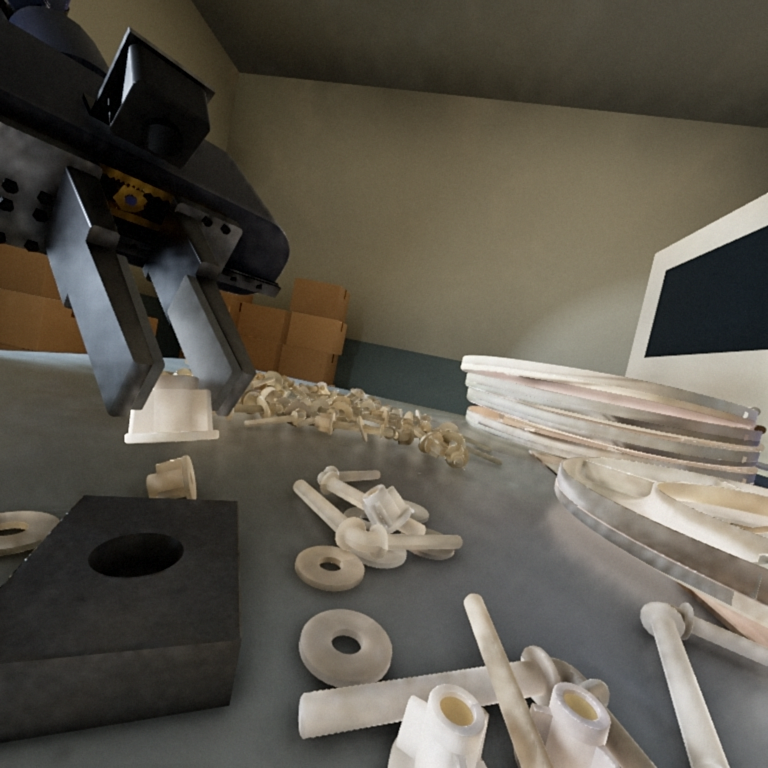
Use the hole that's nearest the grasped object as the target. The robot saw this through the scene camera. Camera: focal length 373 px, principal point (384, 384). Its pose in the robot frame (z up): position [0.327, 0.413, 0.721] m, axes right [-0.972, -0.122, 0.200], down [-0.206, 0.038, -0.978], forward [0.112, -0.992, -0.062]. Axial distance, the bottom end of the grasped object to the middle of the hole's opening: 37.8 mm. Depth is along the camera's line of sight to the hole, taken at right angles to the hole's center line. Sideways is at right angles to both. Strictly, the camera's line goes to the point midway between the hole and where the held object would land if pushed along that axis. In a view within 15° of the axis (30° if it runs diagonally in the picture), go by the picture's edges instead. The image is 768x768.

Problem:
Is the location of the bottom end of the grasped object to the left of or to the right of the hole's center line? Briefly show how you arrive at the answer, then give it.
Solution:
Bottom at (174, 440), hole at (138, 553)
Gap along the axis ≈ 37.8 mm
Pushed straight in, it lands at (153, 563)
Its miss has a component of 16.6 px right
Scale that way ≈ 3.88 px/mm
Offset = 16.6 / 3.88 = 4.3 mm
So: Right
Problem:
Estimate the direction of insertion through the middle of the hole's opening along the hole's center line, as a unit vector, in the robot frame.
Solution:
[0.00, 0.00, -1.00]
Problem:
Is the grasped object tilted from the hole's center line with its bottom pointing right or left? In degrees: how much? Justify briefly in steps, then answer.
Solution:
Bottom at (174, 440)
10 mm back along its center line: (175, 406)
If it were straight, that would be at (180, 407)
The difference has a component of 5.1 px left
At about 3.89 px/mm, that's 5.1 / 3.89 = 1.3 mm
Its tail end leans asin(1.3 / 10) = 7° that way, so its bottom points right
So: 7 degrees right
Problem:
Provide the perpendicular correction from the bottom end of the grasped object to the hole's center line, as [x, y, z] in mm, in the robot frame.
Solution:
[7.1, -2.6, 0.0]
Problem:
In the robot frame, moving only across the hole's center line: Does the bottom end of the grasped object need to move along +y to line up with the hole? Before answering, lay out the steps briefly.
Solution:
Move right ≈ -4.3 mm, along [-0.82, -0.58, 0.00]
Move to the far side ≈ 6.2 mm, along [0.58, -0.82, 0.00]
y: -4.3 × -0.58 + 6.2 × -0.82 = -2.6 mm
So: No
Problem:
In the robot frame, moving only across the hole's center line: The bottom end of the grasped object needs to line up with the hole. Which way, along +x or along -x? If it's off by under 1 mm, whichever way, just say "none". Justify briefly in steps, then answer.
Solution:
Move right ≈ -4.3 mm, along [-0.82, -0.58, 0.00]
Move to the far side ≈ 6.2 mm, along [0.58, -0.82, 0.00]
x: -4.3 × -0.82 + 6.2 × 0.58 = 7.1 mm
So: +x
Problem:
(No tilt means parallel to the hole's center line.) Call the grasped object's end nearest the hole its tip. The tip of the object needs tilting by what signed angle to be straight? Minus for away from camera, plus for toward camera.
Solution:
-15°
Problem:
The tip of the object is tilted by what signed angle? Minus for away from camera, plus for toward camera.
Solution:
+15°
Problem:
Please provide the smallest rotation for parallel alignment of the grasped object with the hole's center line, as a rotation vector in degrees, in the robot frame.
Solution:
[-8, -15, 0]
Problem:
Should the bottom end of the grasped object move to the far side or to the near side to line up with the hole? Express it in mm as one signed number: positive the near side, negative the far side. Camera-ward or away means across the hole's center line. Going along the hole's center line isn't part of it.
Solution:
-6.2
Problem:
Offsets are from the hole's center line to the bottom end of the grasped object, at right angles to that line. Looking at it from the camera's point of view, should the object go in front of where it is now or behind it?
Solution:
behind
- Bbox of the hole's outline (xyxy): [88, 532, 183, 577]
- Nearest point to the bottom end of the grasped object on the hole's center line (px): (158, 433)
